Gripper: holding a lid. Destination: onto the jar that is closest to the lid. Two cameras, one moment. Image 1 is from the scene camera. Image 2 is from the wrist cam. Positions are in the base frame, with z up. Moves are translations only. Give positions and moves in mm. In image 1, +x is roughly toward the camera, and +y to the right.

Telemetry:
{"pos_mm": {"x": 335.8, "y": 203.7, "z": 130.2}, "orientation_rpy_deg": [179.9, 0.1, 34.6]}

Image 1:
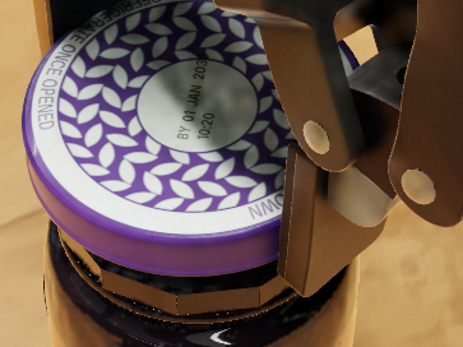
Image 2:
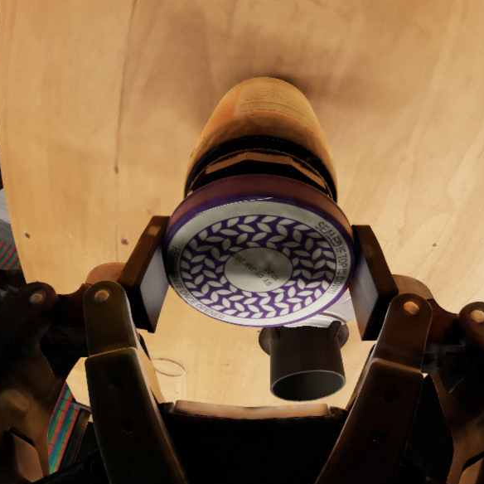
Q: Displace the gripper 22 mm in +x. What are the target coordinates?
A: {"x": 357.8, "y": 203.7, "z": 130.2}
